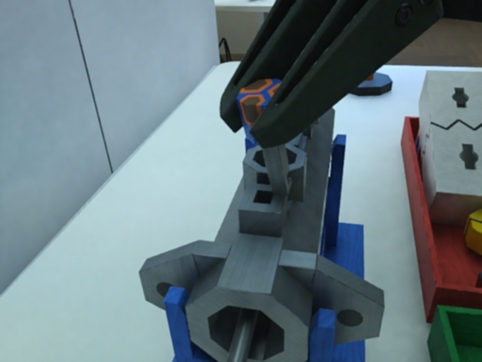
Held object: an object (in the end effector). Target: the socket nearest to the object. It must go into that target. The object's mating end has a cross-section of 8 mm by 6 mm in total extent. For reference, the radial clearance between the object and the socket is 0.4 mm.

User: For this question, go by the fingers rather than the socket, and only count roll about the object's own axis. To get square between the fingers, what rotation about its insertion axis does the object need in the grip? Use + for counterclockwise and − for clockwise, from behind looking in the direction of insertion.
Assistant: -35°
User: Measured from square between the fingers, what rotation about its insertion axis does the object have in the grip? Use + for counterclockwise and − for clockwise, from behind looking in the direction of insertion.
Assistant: 35°
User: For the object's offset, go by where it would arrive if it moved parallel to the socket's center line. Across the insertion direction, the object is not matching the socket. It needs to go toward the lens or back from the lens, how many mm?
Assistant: Toward the lens, 3 mm.
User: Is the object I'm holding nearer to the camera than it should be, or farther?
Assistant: It's farther than it should be.
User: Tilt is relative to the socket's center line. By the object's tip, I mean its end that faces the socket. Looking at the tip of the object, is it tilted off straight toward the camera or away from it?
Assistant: Away
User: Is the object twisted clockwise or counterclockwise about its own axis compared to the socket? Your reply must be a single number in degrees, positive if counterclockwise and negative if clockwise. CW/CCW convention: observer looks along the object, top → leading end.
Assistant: -5
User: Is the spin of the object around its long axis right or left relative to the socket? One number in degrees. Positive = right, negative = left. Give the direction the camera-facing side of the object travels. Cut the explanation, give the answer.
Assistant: -5
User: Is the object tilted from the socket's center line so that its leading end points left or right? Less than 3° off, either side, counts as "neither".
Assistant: right
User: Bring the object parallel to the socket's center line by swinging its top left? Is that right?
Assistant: no
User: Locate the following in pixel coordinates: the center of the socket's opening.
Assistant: x=263, y=196
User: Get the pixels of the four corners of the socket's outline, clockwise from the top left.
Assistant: x=257, y=189, x=274, y=191, x=270, y=204, x=252, y=202
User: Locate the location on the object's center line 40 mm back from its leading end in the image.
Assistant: x=263, y=97
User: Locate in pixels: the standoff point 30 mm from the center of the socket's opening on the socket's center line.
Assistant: x=261, y=124
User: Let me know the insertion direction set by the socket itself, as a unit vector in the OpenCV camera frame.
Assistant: [0.05, 0.85, 0.53]
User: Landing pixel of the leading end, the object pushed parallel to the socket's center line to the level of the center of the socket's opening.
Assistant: x=282, y=192
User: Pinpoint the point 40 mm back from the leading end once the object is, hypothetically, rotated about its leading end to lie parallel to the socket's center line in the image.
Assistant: x=283, y=87
